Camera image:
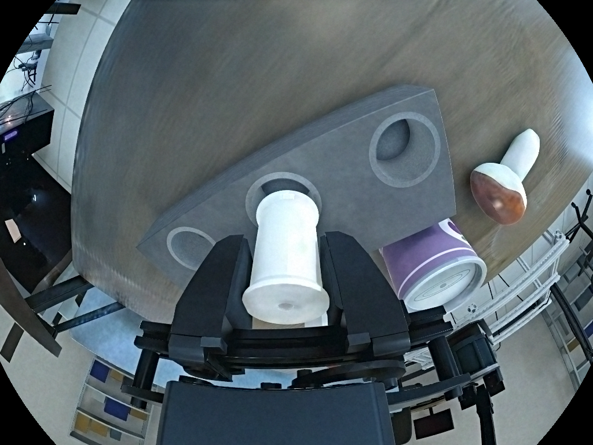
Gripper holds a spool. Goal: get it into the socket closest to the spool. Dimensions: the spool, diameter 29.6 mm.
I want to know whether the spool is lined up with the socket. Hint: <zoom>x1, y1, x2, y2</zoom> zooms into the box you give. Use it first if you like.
<zoom>130, 140, 370, 380</zoom>
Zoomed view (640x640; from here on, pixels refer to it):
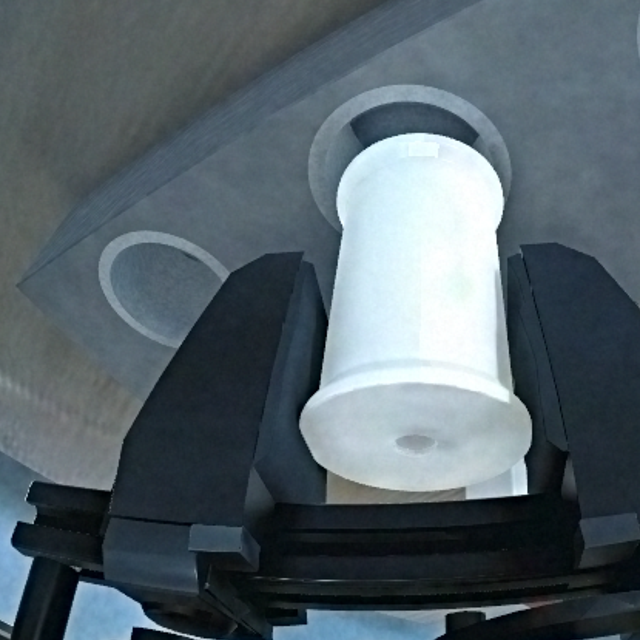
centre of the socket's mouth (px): [408, 179]
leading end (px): [420, 202]
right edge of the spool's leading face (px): [501, 207]
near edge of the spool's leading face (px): [427, 132]
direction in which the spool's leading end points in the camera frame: [-0.02, -0.65, 0.76]
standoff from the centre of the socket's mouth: 3 mm
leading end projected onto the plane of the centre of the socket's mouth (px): [420, 193]
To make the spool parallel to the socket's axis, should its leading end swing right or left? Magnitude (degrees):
right, 2 deg
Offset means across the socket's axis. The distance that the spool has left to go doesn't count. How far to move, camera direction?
3 mm toward the camera.
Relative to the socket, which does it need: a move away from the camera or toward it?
toward
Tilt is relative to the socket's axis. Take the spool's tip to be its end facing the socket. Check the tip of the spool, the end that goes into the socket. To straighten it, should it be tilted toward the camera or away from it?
Away from it
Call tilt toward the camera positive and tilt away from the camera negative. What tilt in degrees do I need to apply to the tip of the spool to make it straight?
-5°
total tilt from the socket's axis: 5 deg
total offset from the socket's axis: 4 mm
